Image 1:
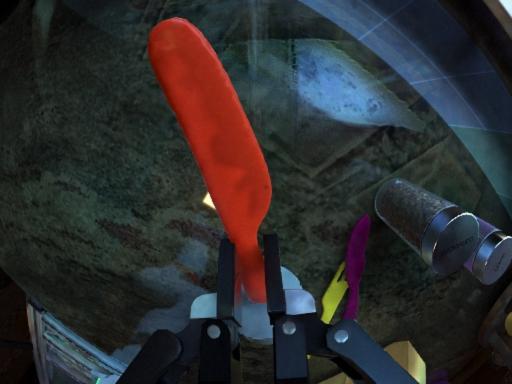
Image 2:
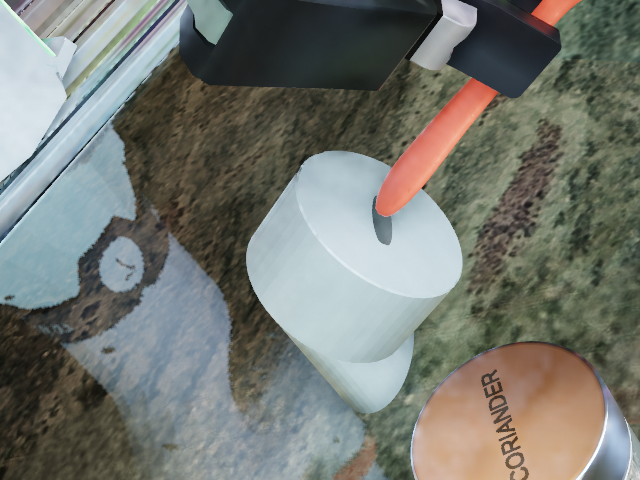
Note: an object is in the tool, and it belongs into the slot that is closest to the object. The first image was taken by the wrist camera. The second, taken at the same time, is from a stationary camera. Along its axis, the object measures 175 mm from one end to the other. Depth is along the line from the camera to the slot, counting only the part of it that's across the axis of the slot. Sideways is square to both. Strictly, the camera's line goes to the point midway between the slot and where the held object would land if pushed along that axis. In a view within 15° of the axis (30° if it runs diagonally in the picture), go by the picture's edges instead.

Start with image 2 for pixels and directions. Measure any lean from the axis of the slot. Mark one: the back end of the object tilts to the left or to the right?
right
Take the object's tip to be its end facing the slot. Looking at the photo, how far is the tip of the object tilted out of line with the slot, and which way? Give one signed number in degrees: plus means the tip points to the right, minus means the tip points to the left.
-3°
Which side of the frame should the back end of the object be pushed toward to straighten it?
Left
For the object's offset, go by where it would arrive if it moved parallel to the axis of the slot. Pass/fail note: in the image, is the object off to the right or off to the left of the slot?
Off to the left
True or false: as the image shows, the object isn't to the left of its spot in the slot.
False
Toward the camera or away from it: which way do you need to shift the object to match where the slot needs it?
Away
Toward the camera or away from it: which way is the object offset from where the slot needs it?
Toward
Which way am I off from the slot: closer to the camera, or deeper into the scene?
Closer to the camera.
